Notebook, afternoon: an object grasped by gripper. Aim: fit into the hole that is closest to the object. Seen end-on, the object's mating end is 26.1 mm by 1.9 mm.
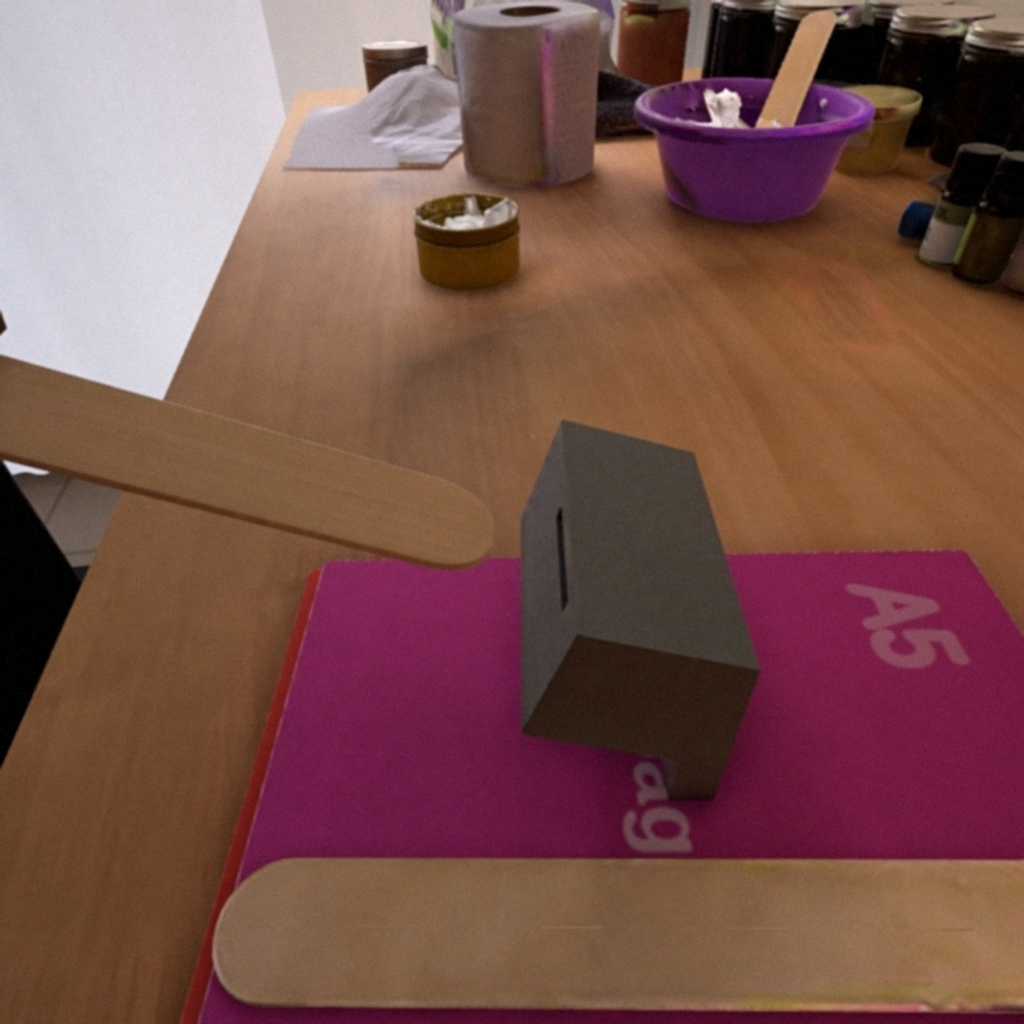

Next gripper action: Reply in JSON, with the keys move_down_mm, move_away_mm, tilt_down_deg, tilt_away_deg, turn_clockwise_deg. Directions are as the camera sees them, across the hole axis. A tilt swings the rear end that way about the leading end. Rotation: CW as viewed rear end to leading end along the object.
{"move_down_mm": 1.0, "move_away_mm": -3.3, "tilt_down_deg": 3, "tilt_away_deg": 3, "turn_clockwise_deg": 2}
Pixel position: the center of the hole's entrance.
[561, 556]
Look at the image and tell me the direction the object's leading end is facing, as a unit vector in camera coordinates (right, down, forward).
[0.93, 0.27, 0.24]
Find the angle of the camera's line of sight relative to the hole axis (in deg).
75 degrees
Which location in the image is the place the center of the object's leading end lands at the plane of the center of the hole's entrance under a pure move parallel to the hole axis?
[558, 550]
